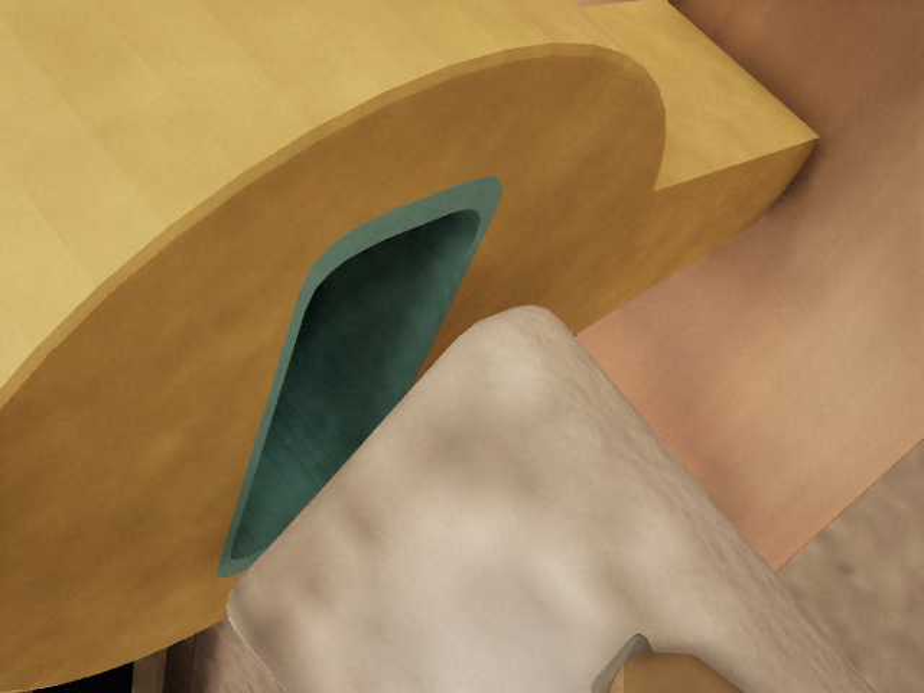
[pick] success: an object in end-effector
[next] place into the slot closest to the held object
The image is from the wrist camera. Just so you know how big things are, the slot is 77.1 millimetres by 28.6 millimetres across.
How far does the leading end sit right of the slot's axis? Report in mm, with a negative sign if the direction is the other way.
-2

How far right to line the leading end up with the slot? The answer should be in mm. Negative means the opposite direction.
+2

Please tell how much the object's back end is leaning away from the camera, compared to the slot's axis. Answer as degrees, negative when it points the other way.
+7.2

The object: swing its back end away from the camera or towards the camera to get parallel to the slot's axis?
towards
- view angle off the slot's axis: 69.6°
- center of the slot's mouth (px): [341, 407]

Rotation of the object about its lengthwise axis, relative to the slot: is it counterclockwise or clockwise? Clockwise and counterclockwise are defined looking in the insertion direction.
clockwise

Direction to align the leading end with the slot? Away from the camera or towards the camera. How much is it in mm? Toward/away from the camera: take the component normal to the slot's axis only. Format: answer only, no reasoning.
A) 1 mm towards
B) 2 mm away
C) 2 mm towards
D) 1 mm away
C

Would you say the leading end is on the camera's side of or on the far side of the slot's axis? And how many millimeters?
far side, 2 mm
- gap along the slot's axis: 7 mm
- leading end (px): [362, 454]
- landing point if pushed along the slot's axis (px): [334, 419]
